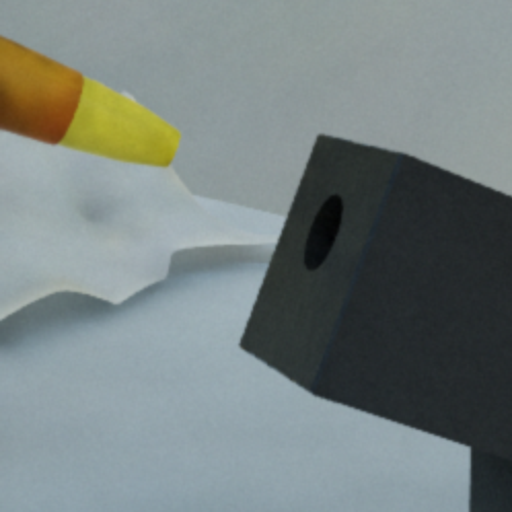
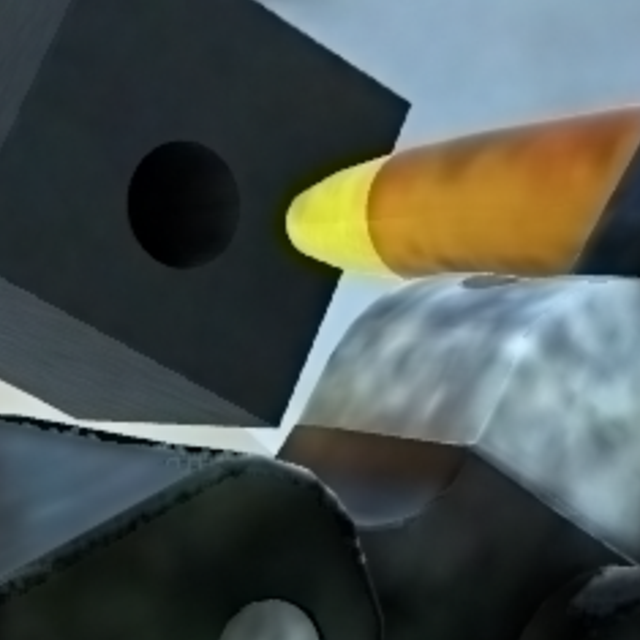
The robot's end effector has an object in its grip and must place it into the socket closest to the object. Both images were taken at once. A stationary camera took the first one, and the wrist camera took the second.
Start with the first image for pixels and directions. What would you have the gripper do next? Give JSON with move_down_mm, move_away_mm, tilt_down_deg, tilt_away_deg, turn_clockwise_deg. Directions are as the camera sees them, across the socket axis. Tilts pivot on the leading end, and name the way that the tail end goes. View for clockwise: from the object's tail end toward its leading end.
{"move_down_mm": 3.3, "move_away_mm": 0.3, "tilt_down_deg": 0, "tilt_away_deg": 0, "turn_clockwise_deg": 0}
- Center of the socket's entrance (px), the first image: [323, 232]
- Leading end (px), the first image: [175, 150]
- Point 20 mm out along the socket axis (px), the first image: [188, 181]
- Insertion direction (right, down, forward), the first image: [0.84, 0.32, 0.43]
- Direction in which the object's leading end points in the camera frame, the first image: [0.84, 0.32, 0.43]
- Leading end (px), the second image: [311, 223]
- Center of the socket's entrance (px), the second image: [184, 204]
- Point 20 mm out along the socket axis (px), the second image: [308, 190]
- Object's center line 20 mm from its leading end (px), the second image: [462, 210]
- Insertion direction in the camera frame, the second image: [-0.59, 0.06, 0.81]
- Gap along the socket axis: 23.1 mm
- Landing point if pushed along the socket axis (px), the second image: [166, 236]
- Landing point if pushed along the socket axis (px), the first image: [332, 210]
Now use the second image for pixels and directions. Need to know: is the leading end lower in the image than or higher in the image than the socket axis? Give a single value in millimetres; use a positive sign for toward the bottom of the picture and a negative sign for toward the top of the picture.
2.6
